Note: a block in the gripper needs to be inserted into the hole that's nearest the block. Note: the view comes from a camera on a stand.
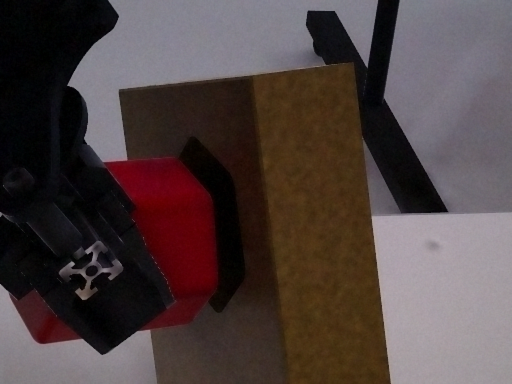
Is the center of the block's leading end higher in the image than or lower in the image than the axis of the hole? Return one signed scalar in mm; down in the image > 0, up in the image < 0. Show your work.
Leading end at (186,239), hole at (205,224)
Gap along the axis ≈ 5.7 mm
Pushed straight in, it lands at (205,236)
Its miss has a component of 11.6 px down in the image
Scale that way ≈ 3.89 px/mm
Offset = 11.6 / 3.89 = 3.0 mm
Final answer: 3.0
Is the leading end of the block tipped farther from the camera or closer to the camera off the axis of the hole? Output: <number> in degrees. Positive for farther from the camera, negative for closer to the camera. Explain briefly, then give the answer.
Leading end at (186,239)
10 mm back along its center line: (150,243)
If it were straight, that would be at (150,246)
The difference has a component of 0.6 px closer to the camera
At about 1.44 px/mm, that's 0.6 / 1.44 = 0.4 mm
Its rear end leans asin(0.4 / 10) = 2° that way, so its leading end points farther from the camera
Final answer: 2
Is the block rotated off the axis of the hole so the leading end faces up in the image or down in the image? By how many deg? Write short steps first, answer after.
Leading end at (186,239)
10 mm back along its center line: (150,243)
If it were straight, that would be at (150,246)
The difference has a component of 2.8 px up in the image
At about 3.96 px/mm, that's 2.8 / 3.96 = 0.7 mm
Its rear end leans asin(0.7 / 10) = 4° that way, so its leading end points down in the image
Final answer: 4° down
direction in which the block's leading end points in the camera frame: [0.88, -0.08, 0.47]
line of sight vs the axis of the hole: 66°
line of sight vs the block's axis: 65°
